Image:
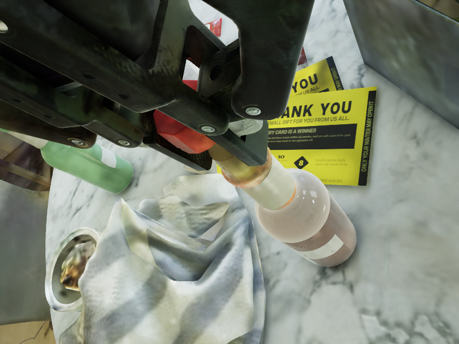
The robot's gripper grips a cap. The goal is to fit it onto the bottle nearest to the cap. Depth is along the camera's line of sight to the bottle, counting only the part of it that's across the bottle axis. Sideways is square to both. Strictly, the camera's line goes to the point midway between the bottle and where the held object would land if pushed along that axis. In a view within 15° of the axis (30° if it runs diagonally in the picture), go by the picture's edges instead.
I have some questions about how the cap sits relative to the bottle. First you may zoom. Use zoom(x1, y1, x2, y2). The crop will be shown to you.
zoom(130, 90, 260, 220)
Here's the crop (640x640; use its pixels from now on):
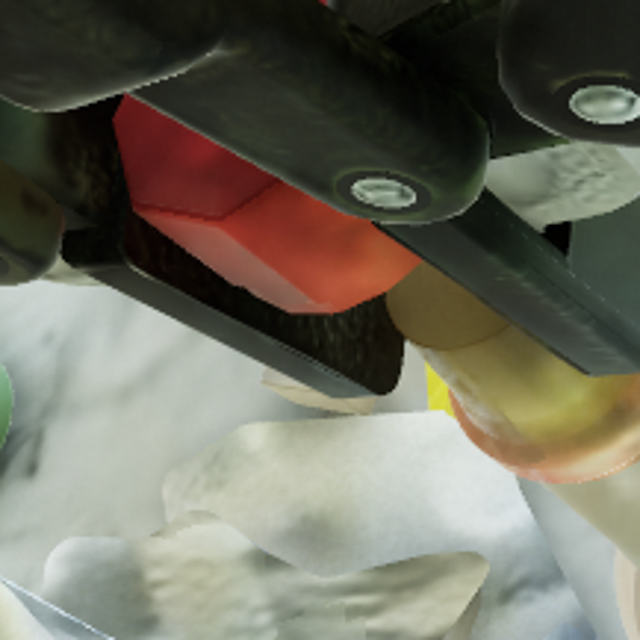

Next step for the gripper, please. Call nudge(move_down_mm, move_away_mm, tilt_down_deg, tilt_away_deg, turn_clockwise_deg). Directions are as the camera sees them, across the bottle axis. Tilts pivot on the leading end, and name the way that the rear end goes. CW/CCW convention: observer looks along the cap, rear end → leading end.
nudge(-1.8, 4.3, 0, 0, 0)

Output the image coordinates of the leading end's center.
[350, 180]

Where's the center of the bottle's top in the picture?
[467, 259]

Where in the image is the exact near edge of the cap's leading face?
[430, 254]

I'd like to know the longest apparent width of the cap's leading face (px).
296

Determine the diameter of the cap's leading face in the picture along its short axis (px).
202

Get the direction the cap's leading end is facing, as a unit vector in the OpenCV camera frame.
[0.49, 0.39, 0.78]

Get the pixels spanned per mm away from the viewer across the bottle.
8.1

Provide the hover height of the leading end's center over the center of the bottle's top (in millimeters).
20.6

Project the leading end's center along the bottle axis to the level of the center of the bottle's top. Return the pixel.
[479, 297]
